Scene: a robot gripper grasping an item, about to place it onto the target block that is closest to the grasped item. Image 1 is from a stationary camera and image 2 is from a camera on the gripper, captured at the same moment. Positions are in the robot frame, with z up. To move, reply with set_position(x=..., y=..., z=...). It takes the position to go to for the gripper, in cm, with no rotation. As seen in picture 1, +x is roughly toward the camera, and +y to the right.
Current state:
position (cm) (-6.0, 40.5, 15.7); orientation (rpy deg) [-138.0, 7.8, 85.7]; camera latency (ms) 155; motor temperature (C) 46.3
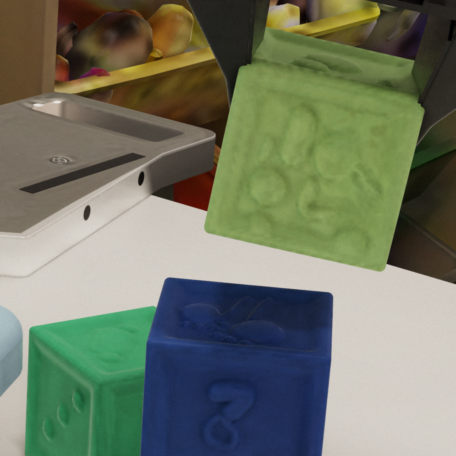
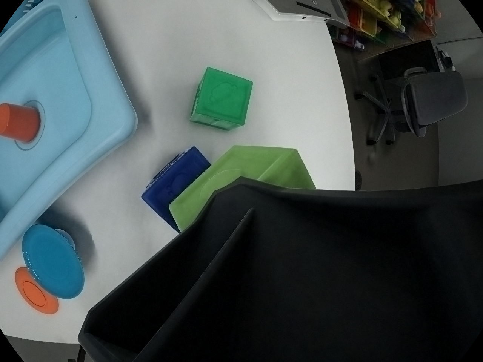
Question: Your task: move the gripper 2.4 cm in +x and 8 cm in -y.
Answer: set_position(x=-3.6, y=32.5, z=15.7)

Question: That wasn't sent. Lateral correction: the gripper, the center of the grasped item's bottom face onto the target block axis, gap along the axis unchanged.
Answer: set_position(x=-4.6, y=39.1, z=15.7)

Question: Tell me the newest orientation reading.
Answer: [-138.0, 7.8, 85.7]
